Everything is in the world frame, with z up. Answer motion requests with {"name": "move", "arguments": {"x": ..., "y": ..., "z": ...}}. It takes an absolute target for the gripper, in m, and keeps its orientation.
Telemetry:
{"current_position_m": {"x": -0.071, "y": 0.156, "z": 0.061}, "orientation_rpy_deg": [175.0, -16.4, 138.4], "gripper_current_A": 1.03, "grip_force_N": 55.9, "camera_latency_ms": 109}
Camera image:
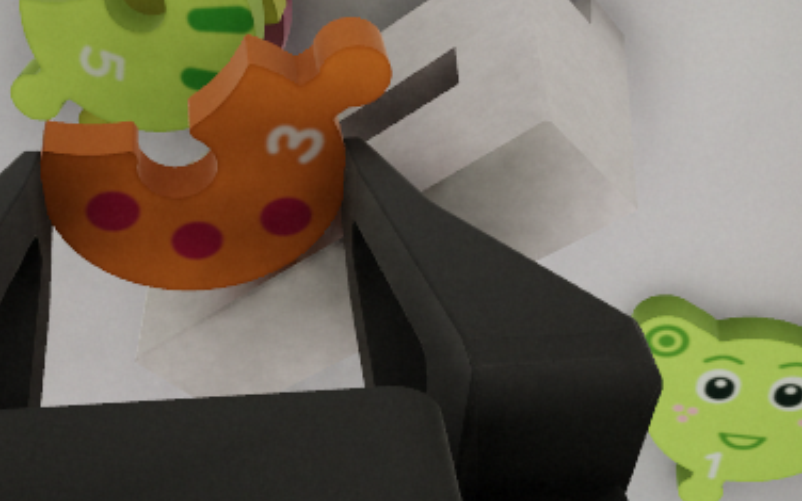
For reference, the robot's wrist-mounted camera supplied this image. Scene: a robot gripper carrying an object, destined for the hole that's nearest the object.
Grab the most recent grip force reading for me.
55.9 N
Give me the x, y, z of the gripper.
{"x": -0.071, "y": 0.156, "z": 0.061}
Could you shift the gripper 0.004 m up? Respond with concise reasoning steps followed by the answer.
Now at {"x": -0.071, "y": 0.156, "z": 0.061}
Move by {"x": 0.000, "y": 0.000, "z": 0.004}
x: -0.071 + 0.000 = -0.071
y: 0.156 + 0.000 = 0.156
z: 0.061 + 0.004 = 0.065
Answer: {"name": "move", "arguments": {"x": -0.071, "y": 0.156, "z": 0.065}}
